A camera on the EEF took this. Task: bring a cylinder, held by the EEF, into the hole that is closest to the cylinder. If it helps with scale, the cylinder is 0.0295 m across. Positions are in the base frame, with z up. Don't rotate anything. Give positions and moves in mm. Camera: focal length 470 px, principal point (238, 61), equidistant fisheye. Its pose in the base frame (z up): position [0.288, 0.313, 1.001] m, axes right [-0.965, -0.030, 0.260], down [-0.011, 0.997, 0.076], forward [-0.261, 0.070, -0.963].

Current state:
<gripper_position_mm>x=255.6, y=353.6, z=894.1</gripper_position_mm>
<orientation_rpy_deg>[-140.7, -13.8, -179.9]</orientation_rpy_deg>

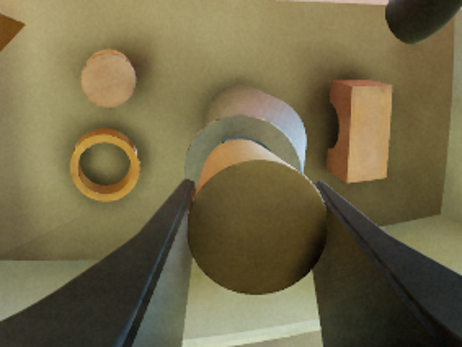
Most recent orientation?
[-140.7, -13.8, -179.9]
